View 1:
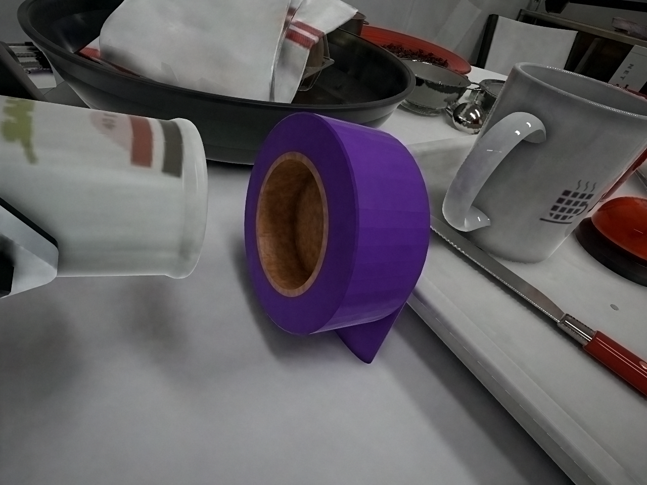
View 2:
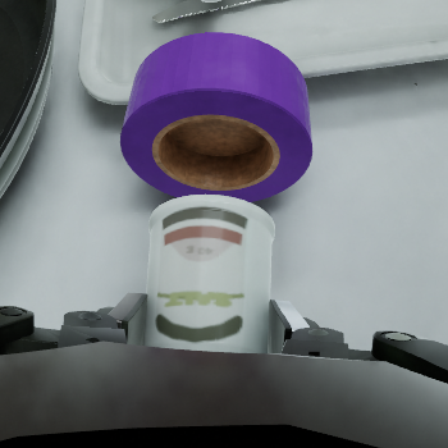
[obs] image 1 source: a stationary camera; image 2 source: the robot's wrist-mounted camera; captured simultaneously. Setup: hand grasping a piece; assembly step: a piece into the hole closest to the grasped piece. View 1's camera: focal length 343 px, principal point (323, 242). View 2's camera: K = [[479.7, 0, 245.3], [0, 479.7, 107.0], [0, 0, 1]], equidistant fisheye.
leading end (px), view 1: (184, 200)
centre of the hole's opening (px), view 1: (286, 224)
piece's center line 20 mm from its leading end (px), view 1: (102, 195)
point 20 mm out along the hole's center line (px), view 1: (234, 223)
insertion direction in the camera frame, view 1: [0.81, -0.01, 0.58]
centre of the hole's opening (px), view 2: (215, 156)
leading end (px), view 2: (211, 226)
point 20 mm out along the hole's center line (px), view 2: (212, 197)
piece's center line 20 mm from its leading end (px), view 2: (209, 278)
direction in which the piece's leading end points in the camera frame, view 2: [0.01, -0.73, 0.68]
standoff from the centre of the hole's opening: 38.0 mm
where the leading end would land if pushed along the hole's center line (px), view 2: (217, 142)
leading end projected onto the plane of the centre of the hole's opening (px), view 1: (297, 206)
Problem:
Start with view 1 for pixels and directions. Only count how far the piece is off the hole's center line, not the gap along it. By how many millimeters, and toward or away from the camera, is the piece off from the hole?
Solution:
7.6 mm toward the camera.
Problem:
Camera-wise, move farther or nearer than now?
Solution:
Farther
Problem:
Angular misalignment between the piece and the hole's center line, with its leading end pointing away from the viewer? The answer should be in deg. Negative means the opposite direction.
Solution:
1
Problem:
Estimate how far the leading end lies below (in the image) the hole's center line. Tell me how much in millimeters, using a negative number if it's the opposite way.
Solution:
-6.7
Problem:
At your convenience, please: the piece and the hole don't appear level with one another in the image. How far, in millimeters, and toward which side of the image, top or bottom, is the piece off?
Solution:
Toward the top, 6.7 mm
